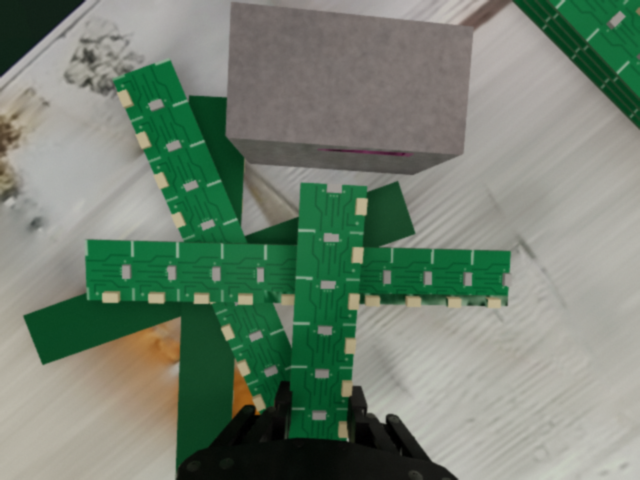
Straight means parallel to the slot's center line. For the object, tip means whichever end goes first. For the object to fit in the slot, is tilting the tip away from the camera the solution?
Yes

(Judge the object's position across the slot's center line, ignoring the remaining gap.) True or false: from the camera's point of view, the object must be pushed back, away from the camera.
False

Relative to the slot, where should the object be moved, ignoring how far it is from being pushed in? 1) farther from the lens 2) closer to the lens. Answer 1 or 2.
2

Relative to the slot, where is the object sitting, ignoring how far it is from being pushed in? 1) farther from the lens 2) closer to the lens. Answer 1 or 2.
1

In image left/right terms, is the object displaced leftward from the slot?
Yes
